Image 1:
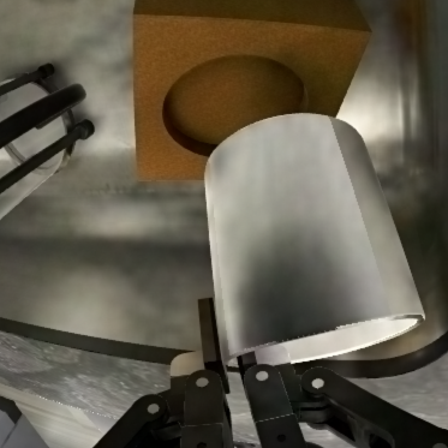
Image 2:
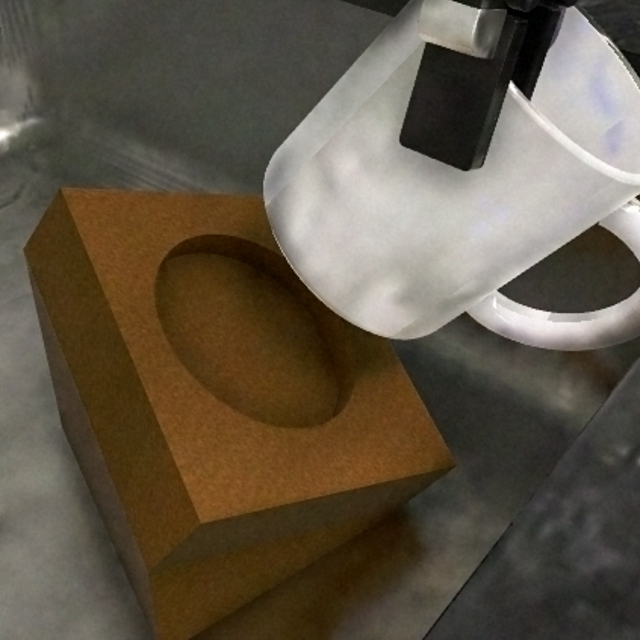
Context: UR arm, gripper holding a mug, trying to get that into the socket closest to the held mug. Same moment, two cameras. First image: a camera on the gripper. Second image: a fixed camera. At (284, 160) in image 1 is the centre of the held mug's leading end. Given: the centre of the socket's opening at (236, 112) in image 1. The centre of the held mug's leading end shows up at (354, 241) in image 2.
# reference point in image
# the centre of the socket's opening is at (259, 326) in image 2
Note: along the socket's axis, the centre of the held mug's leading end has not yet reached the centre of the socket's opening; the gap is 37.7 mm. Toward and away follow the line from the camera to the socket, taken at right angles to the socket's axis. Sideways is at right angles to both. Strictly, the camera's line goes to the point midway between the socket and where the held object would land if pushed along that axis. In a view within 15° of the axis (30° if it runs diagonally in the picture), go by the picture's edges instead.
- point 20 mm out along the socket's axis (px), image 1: (240, 141)
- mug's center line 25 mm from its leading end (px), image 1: (295, 207)
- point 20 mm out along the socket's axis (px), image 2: (291, 291)
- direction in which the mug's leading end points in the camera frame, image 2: [-0.57, 0.51, 0.65]
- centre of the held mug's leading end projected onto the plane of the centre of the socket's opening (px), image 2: (292, 308)
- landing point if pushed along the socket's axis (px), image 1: (272, 105)
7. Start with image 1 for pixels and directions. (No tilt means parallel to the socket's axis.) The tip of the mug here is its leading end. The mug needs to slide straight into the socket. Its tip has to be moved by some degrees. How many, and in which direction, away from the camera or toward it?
5 degrees, away from the camera.
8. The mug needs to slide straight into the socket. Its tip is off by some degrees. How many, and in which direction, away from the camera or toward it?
5 degrees, toward the camera.
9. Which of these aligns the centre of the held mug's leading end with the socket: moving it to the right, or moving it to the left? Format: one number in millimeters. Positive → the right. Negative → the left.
-19.6
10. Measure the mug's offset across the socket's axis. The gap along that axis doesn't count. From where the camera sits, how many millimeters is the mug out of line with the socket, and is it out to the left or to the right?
19.6 mm, to the right
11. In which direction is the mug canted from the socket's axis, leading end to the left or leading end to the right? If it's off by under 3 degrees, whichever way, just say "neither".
neither
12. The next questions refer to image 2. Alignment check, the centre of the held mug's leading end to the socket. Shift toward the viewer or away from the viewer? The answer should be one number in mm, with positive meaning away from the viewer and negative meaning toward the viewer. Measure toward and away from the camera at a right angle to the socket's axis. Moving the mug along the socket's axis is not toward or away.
-19.2
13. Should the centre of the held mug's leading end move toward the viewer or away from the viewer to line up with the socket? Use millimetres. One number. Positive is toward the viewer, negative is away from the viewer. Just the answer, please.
19.2
